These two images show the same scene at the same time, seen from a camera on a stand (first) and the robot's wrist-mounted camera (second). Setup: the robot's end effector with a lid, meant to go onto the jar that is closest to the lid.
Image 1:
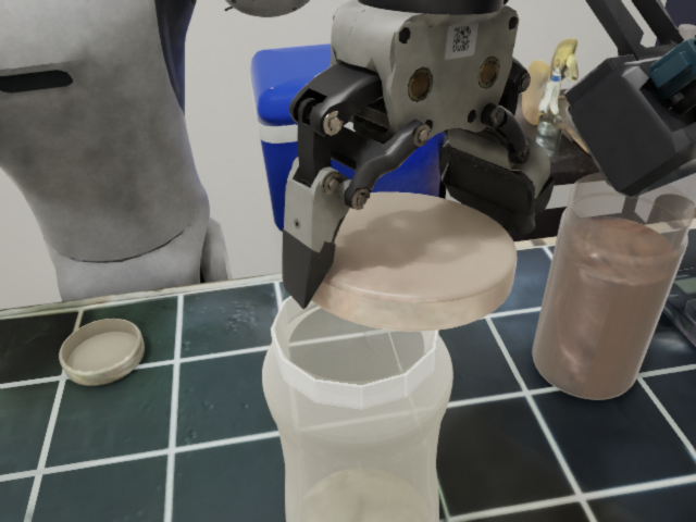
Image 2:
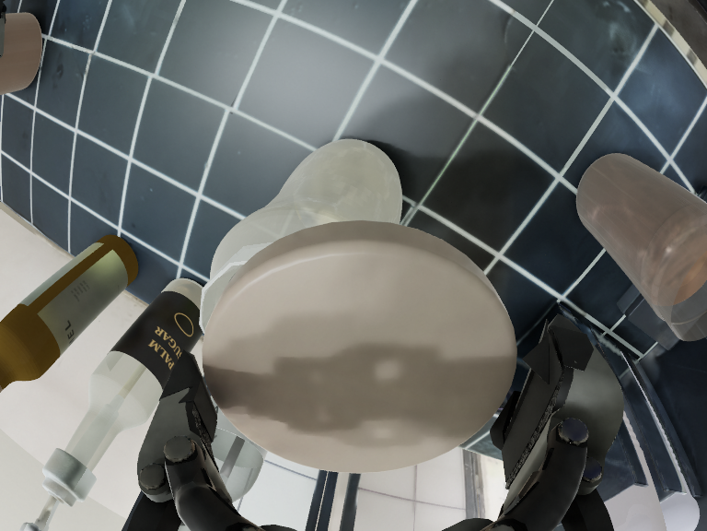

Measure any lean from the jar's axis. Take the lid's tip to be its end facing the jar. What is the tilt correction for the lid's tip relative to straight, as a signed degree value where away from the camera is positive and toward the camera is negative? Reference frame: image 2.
-5°
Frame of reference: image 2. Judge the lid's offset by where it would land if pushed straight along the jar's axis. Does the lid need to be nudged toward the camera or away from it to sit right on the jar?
Away from it
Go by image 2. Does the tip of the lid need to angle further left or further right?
Further right
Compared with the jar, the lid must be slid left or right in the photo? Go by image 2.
Left
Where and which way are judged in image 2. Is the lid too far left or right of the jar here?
right
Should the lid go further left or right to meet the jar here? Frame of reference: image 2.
left
